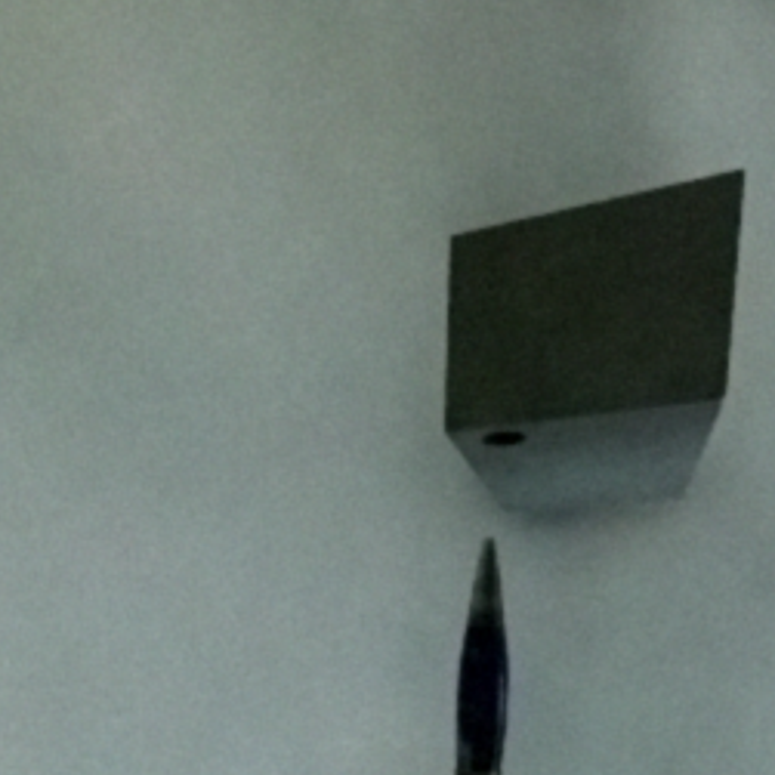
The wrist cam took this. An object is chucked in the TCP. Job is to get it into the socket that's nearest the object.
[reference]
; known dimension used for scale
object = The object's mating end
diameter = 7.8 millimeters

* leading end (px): [488, 538]
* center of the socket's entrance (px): [503, 439]
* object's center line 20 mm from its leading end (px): [484, 631]
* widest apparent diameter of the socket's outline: 46 px
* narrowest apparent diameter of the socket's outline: 14 px
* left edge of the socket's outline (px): [480, 440]
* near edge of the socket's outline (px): [503, 431]
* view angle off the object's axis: 81°
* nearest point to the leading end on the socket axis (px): [499, 536]
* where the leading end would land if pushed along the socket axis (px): [492, 442]
